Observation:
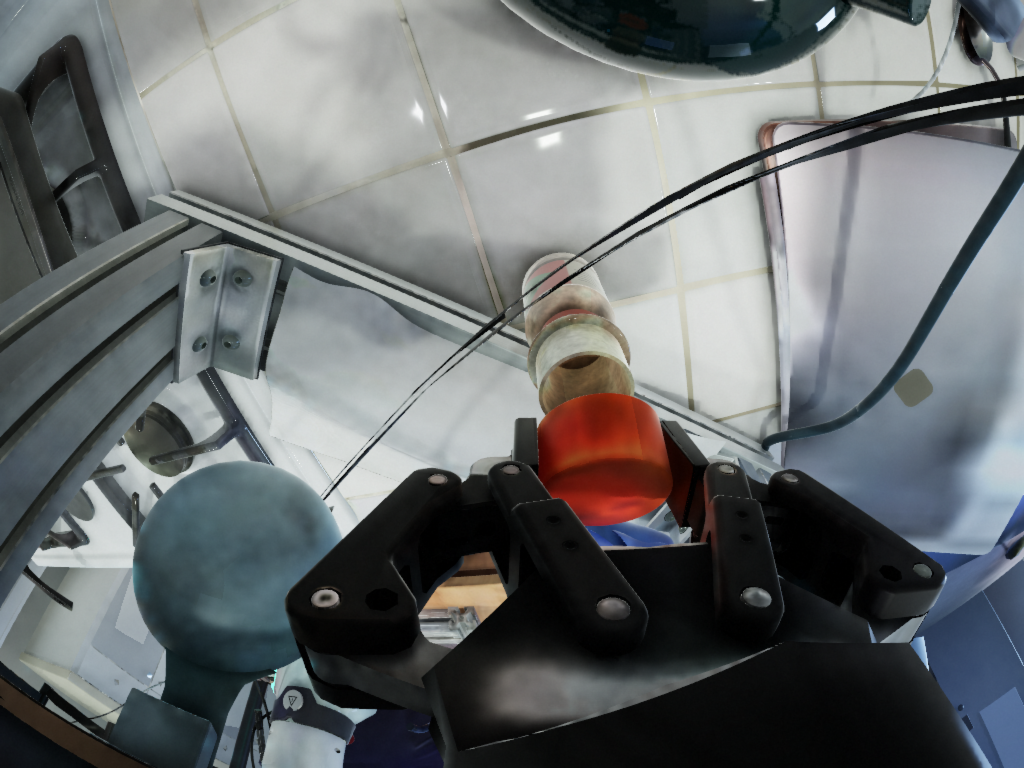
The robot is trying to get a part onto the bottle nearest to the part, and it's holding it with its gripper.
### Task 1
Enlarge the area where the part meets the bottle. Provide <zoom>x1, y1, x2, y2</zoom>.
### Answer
<zoom>450, 280, 710, 540</zoom>
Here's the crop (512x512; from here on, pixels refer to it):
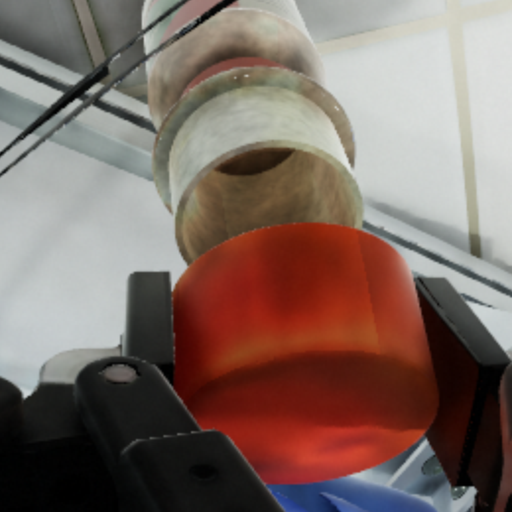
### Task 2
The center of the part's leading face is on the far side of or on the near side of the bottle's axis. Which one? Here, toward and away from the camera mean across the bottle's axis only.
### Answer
Near side
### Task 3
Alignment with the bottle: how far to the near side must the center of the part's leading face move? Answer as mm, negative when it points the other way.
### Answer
-2
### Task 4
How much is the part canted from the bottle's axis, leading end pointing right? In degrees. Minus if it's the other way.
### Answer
5
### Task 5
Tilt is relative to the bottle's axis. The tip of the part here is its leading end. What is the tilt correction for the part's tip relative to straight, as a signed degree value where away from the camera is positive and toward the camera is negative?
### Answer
+13°
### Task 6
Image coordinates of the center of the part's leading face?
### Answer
(291, 303)
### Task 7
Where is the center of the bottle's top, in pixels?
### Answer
(270, 223)
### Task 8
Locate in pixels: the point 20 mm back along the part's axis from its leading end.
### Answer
(304, 402)
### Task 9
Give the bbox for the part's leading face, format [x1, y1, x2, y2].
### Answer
[169, 221, 413, 370]
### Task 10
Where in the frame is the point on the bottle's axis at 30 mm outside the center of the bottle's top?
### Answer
(293, 322)
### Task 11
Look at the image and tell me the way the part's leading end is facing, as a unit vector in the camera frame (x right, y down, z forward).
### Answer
[0.01, -0.73, 0.68]
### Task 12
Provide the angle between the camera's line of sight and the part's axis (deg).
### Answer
54 degrees
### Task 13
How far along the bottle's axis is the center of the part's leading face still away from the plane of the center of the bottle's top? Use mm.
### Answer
27 mm
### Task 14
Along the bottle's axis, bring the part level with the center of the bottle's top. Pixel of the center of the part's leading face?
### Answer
(271, 216)
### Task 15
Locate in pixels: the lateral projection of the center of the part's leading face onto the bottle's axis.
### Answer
(290, 311)
